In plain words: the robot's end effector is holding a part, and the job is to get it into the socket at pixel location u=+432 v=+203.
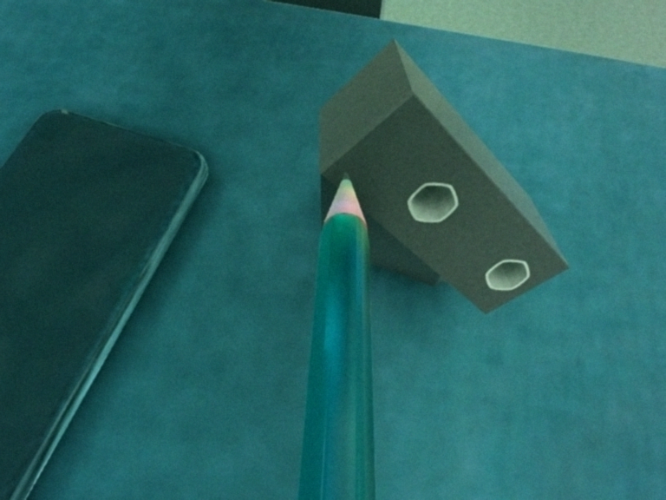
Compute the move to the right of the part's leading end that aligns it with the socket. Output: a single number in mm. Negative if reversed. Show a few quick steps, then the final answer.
Leading end at (346, 174), socket at (432, 203)
Gap along the axis ≈ 7.8 mm
Pushed straight in, it lands at (344, 151)
Its miss has a component of 76.3 px to the left
Scale that way ≈ 5.11 px/mm
Offset = 76.3 / 5.11 = 14.9 mm
=> 14.9
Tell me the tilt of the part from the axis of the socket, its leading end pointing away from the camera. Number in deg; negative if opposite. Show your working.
Leading end at (346, 174)
30 mm back along its center line: (342, 302)
If it were straight, that would be at (355, 298)
The difference has a component of 1.8 px further from the camera
At about 5.34 px/mm, that's 1.8 / 5.34 = 0.3 mm
Its rear end leans asin(0.3 / 30) = 1° that way, so its leading end points nearer to the camera
=> -1
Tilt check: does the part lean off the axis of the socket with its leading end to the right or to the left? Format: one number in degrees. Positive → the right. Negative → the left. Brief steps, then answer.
Leading end at (346, 174)
30 mm back along its center line: (342, 302)
If it were straight, that would be at (355, 298)
The difference has a component of 13.6 px to the left
At about 7.6 px/mm, that's 13.6 / 7.6 = 1.8 mm
Its rear end leans asin(1.8 / 30) = 3° that way, so its leading end points to the right
=> 3
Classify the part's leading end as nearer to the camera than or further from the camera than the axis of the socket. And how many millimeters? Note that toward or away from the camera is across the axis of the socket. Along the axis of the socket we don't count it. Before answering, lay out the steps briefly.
Leading end at (346, 174), socket at (432, 203)
Gap along the axis ≈ 7.8 mm
Pushed straight in, it lands at (344, 151)
Its miss has a component of 68.9 px nearer to the camera
Scale that way ≈ 4.24 px/mm
Offset = 68.9 / 4.24 = 16.2 mm
=> nearer, 16.2 mm
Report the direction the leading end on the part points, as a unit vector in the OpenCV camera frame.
[0.04, -0.68, 0.74]
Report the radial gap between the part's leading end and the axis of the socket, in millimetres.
22.1 mm
